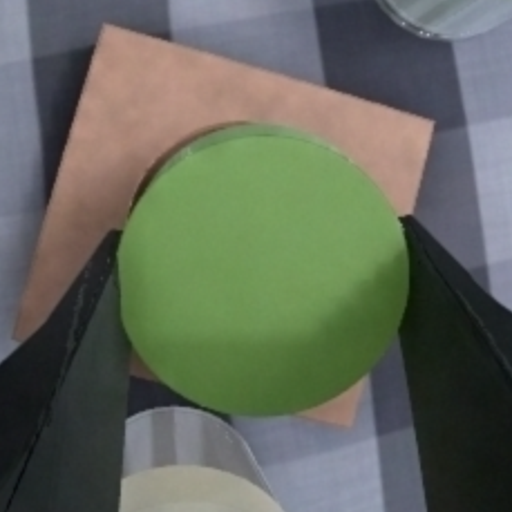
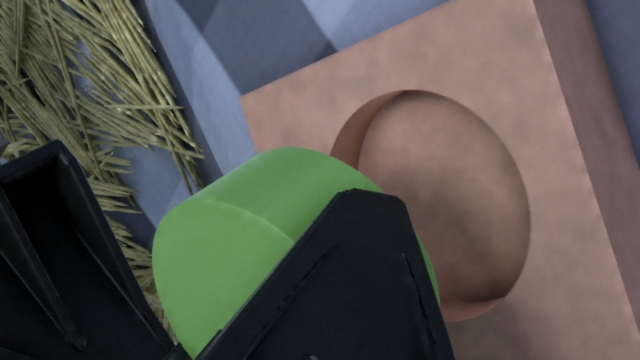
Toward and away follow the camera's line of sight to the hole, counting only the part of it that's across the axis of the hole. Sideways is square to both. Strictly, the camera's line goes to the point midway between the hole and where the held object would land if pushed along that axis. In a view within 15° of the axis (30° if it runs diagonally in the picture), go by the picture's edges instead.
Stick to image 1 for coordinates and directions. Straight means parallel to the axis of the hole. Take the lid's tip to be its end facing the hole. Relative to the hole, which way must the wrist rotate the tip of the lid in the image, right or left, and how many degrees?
Left, 6 degrees
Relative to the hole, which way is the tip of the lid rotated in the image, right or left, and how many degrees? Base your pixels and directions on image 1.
Right, 6 degrees
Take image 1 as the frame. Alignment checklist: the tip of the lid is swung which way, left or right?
right
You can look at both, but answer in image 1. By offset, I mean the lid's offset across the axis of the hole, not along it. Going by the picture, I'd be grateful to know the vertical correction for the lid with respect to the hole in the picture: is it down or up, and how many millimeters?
Up, 2 mm
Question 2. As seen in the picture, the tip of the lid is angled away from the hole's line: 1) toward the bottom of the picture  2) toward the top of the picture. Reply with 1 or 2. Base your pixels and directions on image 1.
2
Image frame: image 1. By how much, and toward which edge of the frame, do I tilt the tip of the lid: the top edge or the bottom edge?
11° toward the bottom edge
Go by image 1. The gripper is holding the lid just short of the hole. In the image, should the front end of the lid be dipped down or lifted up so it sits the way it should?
down
